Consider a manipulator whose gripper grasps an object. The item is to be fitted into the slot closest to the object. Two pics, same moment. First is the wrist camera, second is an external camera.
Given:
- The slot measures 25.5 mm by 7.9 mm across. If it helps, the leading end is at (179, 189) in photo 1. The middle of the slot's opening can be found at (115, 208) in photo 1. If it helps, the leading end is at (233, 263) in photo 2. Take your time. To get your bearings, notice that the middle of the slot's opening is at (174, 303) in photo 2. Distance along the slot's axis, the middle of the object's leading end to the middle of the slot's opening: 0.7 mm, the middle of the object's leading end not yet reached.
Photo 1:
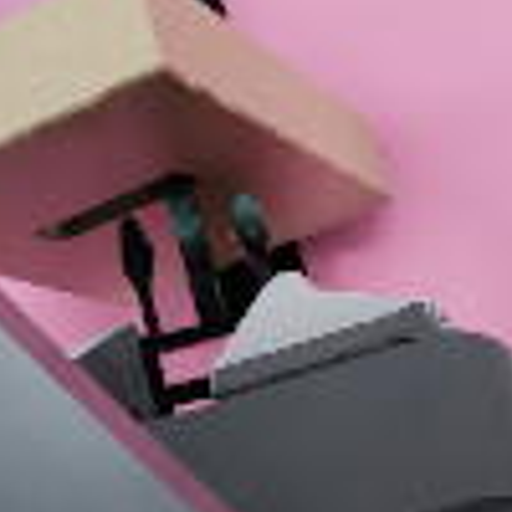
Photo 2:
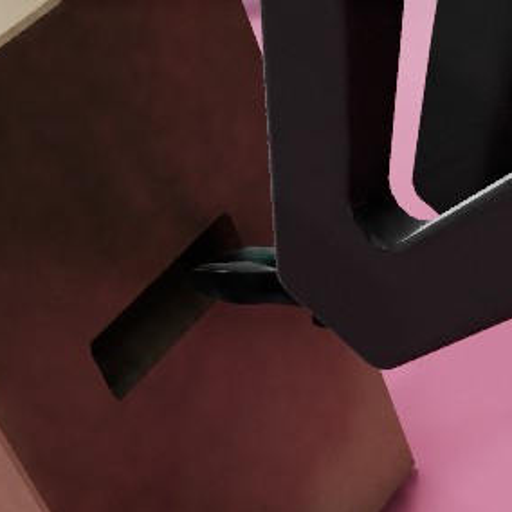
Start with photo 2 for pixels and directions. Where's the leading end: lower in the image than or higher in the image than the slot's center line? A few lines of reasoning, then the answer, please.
Leading end at (233, 263), slot at (174, 303)
Gap along the axis ≈ 0.7 mm
Pushed straight in, it lands at (229, 262)
Its miss has a component of 44.7 px toward the top of the picture
Scale that way ≈ 8.92 px/mm
Offset = 44.7 / 8.92 = 5.0 mm
So: Higher

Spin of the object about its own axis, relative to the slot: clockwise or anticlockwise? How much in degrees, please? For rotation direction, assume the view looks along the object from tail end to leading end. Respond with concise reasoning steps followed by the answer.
Across its leading end, its midline runs from (232, 248) to (235, 277)
Matched to the slot, that would run from (228, 250) to (238, 275)
So it's rolled about 24° clockwise
So: 24 degrees clockwise

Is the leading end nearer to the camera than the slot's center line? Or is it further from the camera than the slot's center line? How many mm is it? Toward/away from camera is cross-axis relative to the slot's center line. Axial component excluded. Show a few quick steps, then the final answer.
Photo 2: leading end at (233, 263), slot at (174, 303)
Photo 1: leading end at (179, 189), slot at (115, 208)
Let g be the gap along the axis, d the offset away from photo 2's camera, and s the offset downward in photo 2
s ≈ -5.0 mm
In photo 2 it looks 6.3 mm out along the axis: 0.72 g + 0.7 d + 0.02 s = 6.3
In photo 1 it looks 9.5 mm across the axis (right is positive): 0.97 d - 0.22 s = 9.5
Solving: g = 0.5 mm, d = 8.7 mm
So: 8.7 mm further

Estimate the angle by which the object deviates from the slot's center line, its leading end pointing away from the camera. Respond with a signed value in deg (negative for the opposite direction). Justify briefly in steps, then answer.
If it were straight, the object would be seen about 48° from end-on
It's seen about 48° from end-on
Its tail end leans 48 - 48 = 0°
So: 0
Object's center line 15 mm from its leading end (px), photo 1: (204, 287)
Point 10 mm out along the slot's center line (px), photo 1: (132, 272)
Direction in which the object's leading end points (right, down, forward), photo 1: [-0.26, -0.88, 0.39]
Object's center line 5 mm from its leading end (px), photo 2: (266, 265)
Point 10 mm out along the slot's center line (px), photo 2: (242, 309)
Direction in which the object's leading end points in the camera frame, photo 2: [-0.71, -0.13, 0.69]
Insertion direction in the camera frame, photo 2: [-0.72, -0.12, 0.69]
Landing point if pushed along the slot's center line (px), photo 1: (177, 185)
